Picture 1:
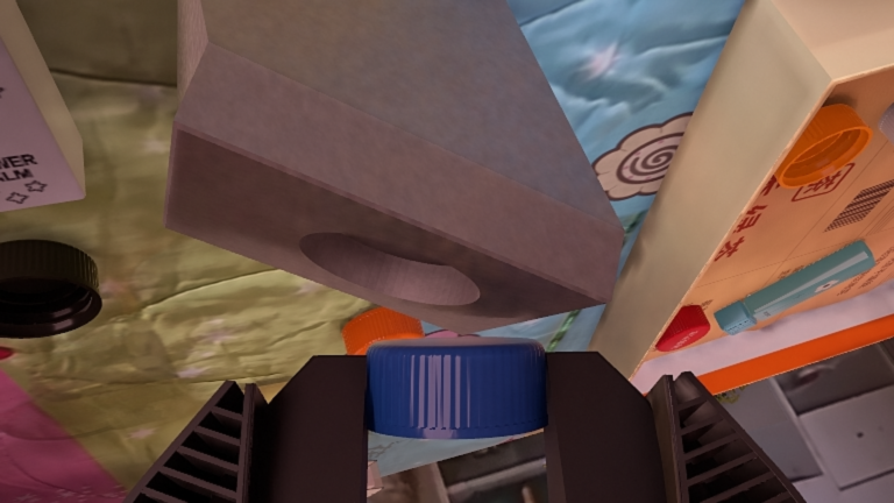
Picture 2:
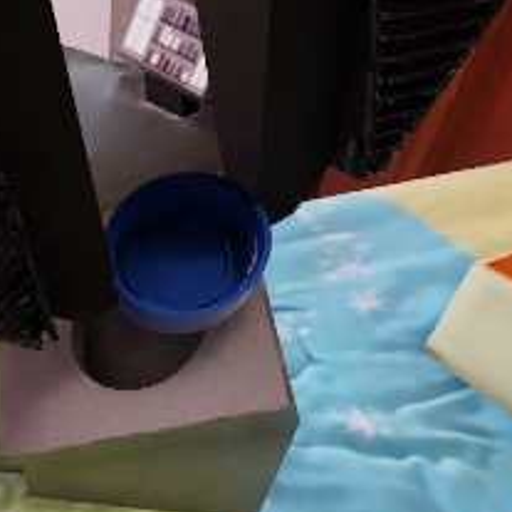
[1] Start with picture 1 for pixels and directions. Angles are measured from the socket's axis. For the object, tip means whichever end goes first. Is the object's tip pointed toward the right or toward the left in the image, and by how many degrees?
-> Toward the left, 17°
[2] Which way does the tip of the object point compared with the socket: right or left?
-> Left
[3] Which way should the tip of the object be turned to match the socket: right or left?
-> Right
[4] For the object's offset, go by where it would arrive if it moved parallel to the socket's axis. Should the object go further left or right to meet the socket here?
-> left
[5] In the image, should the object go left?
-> Yes
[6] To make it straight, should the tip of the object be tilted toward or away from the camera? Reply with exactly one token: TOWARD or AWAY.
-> AWAY
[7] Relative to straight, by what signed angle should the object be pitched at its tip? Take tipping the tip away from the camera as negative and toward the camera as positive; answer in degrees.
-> -14°
